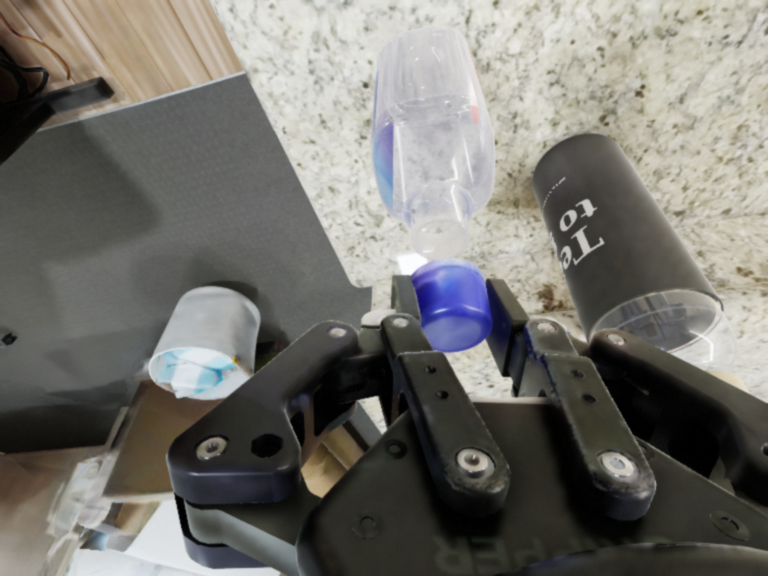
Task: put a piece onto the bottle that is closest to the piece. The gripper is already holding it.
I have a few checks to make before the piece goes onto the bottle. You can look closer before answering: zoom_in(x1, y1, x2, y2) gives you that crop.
zoom_in(340, 190, 510, 360)
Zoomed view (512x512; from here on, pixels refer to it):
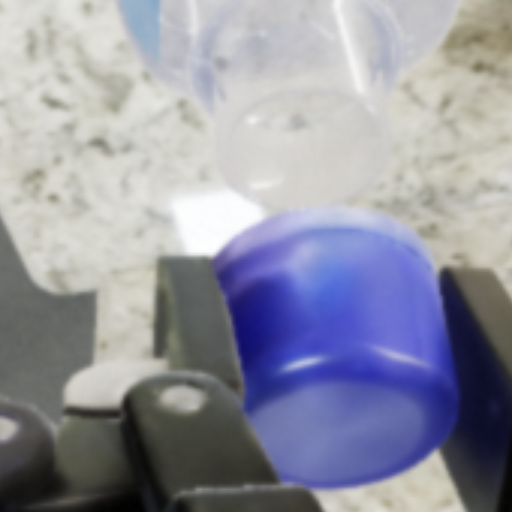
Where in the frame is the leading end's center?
(317, 286)
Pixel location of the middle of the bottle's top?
(304, 150)
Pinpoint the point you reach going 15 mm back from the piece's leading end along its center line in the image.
(329, 377)
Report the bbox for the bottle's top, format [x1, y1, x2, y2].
[216, 81, 392, 212]
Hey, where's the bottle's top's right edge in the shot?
(393, 139)
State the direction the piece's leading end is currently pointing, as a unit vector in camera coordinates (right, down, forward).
[-0.01, -0.76, 0.65]
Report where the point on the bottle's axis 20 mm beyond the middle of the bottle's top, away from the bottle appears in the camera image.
(314, 251)
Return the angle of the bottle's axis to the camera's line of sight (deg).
43
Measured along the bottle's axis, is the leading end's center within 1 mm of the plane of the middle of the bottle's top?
no
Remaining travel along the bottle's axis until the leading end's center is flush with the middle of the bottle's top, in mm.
25 mm
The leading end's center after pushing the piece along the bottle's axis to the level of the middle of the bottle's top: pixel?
(304, 158)
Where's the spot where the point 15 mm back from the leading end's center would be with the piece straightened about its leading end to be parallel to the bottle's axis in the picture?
(326, 376)
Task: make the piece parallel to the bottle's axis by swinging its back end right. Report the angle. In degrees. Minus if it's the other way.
-1
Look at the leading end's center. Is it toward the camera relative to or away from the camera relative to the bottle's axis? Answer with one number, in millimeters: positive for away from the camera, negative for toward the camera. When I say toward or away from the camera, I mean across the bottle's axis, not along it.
2
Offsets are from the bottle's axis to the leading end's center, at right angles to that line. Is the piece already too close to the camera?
No
